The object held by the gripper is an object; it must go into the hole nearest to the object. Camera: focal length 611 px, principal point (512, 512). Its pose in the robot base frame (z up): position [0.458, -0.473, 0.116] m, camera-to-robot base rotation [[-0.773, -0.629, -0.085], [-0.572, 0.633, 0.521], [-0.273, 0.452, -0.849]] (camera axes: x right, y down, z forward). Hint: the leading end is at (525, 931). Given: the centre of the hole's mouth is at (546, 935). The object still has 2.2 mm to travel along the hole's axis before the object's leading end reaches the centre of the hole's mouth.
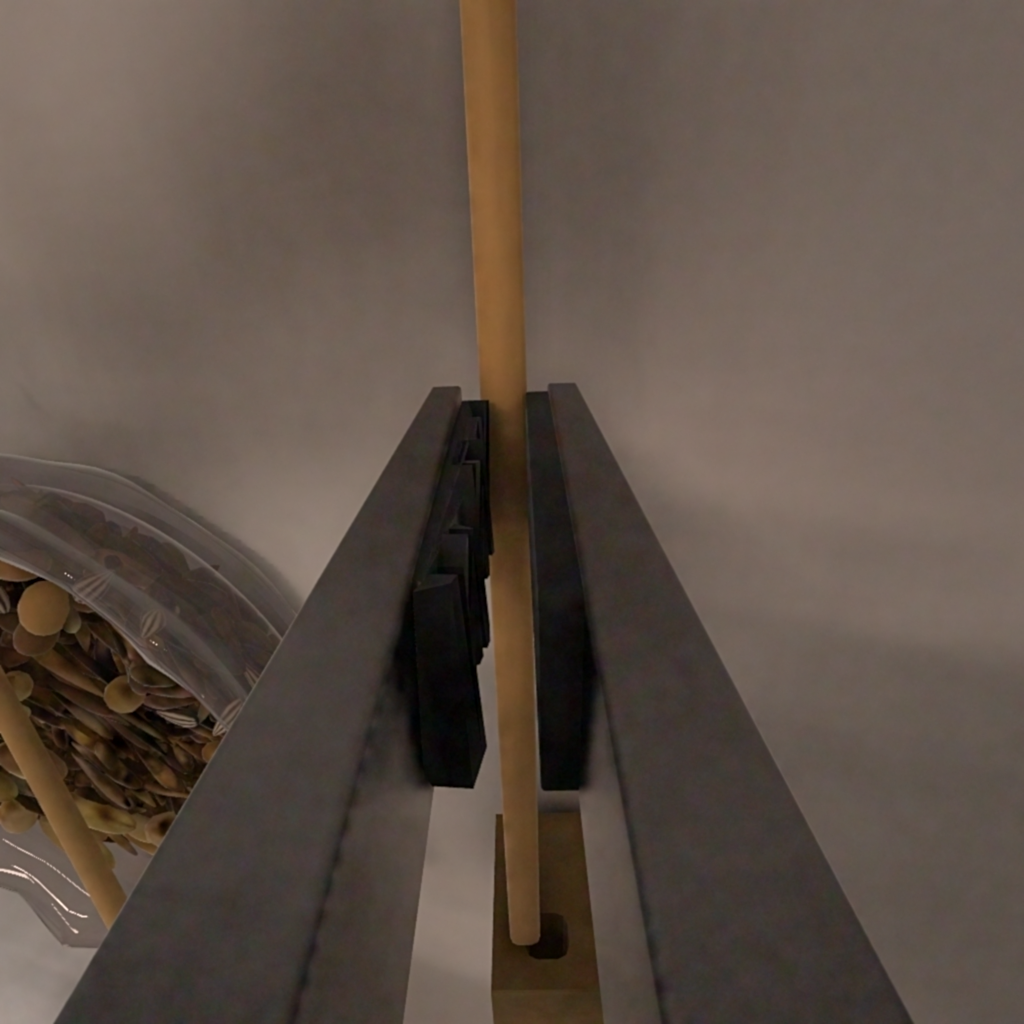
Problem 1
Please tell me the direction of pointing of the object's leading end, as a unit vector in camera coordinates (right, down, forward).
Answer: [0.03, 0.88, 0.47]
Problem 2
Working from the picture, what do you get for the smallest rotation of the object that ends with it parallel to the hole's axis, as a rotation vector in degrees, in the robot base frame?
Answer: [1, 0, 0]
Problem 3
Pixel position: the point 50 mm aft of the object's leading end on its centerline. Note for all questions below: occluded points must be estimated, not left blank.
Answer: (519, 790)
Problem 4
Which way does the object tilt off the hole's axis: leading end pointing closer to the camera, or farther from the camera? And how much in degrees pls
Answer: Farther, 1 deg
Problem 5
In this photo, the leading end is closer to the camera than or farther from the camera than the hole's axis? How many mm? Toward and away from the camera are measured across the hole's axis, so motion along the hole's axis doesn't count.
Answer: Closer, 0.2 mm
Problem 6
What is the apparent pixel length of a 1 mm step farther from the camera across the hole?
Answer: 4.5
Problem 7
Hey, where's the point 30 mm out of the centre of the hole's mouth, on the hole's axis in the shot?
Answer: (546, 856)
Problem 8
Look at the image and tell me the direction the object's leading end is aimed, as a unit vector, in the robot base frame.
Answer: [-0.62, 0.79, -0.01]
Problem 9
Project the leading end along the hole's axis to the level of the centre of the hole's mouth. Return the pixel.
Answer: (525, 936)
